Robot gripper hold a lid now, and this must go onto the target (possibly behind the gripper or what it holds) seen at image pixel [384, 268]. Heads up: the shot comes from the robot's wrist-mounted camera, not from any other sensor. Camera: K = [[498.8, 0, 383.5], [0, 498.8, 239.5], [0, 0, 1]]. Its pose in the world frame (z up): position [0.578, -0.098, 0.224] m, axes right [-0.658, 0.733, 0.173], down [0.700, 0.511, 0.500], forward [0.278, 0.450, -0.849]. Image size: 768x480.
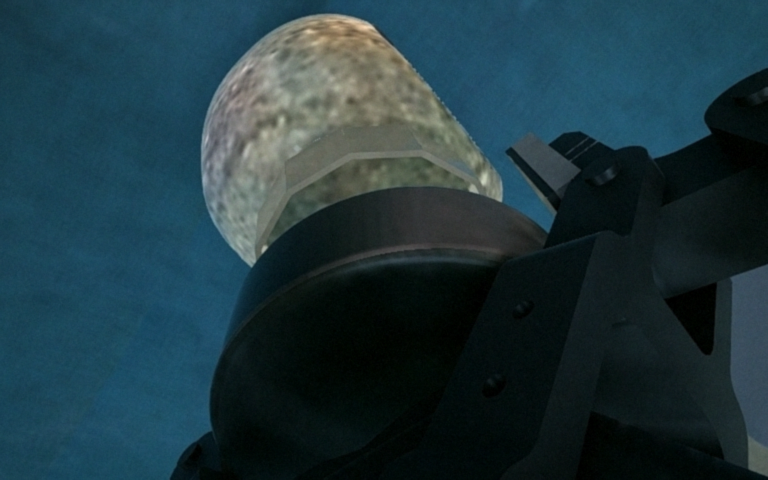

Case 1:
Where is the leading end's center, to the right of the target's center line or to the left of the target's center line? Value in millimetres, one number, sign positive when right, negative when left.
0
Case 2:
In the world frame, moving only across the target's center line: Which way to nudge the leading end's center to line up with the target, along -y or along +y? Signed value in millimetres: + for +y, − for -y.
0
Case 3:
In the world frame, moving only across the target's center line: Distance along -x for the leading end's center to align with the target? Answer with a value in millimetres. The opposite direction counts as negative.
0
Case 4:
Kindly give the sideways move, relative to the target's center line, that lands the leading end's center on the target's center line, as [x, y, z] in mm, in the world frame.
[0.1, -0.5, 0.0]
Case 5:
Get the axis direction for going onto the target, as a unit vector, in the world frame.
[0.00, 0.00, -1.00]
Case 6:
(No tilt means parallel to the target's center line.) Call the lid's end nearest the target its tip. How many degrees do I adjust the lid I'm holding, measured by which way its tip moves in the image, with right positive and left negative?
-6°
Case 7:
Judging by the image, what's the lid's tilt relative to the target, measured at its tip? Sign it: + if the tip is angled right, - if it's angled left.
6°
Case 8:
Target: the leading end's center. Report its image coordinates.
(408, 338)
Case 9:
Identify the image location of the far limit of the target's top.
(411, 354)
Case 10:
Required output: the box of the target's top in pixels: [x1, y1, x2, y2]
[255, 149, 502, 361]
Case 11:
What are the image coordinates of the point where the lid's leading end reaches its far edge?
(440, 442)
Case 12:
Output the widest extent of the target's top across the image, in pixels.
251 px
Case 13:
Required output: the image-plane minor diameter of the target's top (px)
206 px
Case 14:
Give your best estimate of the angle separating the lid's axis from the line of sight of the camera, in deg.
43°
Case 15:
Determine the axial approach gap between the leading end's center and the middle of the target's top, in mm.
24 mm
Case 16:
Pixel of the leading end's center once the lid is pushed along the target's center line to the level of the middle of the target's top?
(385, 268)
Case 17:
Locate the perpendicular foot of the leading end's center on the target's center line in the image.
(406, 337)
